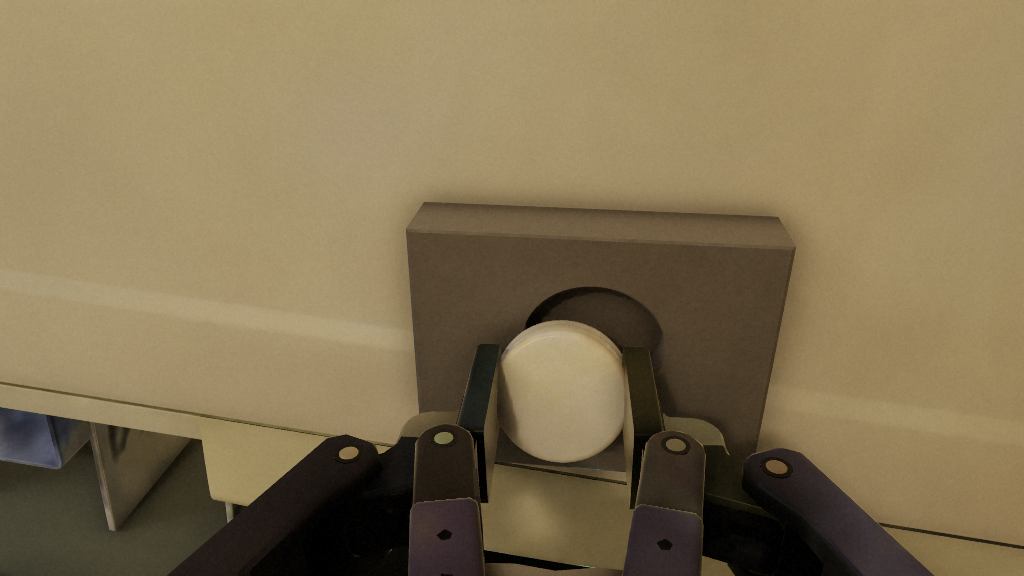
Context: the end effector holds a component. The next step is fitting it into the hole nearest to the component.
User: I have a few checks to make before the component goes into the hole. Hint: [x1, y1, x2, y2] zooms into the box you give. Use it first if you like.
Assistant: [350, 170, 710, 530]
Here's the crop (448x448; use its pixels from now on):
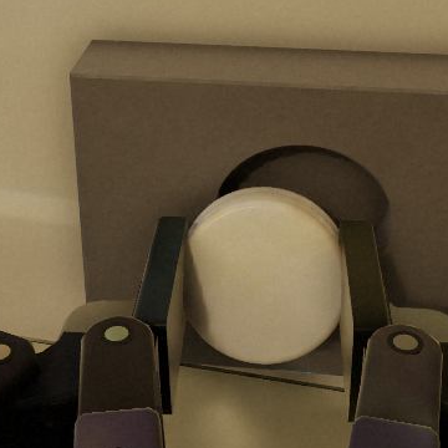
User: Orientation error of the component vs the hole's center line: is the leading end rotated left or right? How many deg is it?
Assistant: 1° left
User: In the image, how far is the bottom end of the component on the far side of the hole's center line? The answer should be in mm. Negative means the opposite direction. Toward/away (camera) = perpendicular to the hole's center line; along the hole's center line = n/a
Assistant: 8
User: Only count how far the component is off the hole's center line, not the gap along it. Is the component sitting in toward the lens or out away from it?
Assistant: out
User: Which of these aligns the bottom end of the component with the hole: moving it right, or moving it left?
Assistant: Right
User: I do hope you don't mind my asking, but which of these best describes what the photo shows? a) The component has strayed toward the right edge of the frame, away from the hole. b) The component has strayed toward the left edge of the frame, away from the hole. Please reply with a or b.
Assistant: b
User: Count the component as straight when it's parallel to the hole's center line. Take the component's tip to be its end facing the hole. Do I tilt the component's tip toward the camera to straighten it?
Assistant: Yes.
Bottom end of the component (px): [264, 267]
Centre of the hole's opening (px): [301, 221]
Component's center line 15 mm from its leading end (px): [263, 278]
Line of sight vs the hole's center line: 31°
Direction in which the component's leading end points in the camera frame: [0.09, -0.02, 1.00]
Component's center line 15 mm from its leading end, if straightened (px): [260, 307]
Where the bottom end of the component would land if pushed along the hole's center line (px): [266, 246]
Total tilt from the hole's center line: 26°
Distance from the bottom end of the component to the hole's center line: 11 mm
